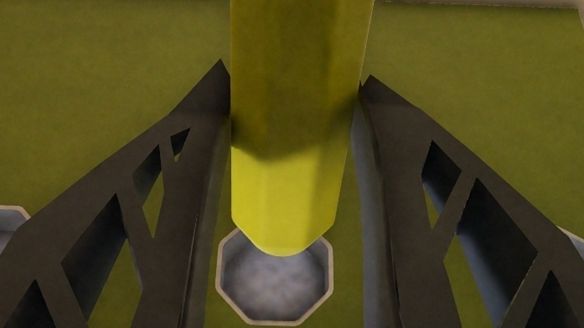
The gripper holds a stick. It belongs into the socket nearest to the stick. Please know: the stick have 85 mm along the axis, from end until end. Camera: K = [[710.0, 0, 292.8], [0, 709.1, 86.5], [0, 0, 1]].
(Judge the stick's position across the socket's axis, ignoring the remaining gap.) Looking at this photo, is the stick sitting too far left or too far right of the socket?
It's sitting too far right.
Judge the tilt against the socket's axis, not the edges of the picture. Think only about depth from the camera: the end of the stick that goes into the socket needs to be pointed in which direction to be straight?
Away from the camera
